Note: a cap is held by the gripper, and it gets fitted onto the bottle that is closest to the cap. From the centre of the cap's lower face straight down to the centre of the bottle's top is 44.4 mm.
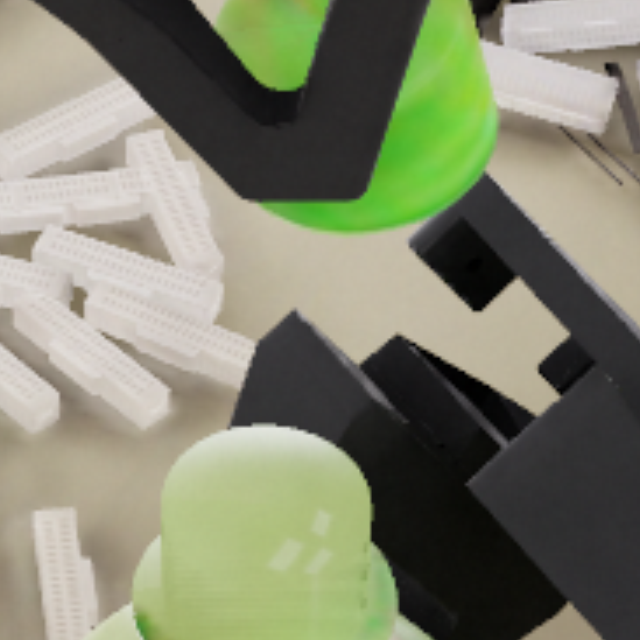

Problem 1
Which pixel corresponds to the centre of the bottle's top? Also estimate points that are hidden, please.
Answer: (266, 502)

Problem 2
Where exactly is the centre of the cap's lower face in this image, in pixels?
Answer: (367, 144)

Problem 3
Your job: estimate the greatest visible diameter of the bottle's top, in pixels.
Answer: 209

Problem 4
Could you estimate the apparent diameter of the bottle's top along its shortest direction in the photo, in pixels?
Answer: 155

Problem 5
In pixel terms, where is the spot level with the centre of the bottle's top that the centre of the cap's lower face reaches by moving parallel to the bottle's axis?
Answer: (352, 413)

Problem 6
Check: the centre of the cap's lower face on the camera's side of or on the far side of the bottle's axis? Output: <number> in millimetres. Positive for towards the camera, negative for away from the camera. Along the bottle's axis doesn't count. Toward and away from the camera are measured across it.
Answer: -14.7

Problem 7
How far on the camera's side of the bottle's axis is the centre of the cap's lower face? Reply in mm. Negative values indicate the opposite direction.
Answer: -14.7

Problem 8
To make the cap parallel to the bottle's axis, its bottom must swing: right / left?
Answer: left

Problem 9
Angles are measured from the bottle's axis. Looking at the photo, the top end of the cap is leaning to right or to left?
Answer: left
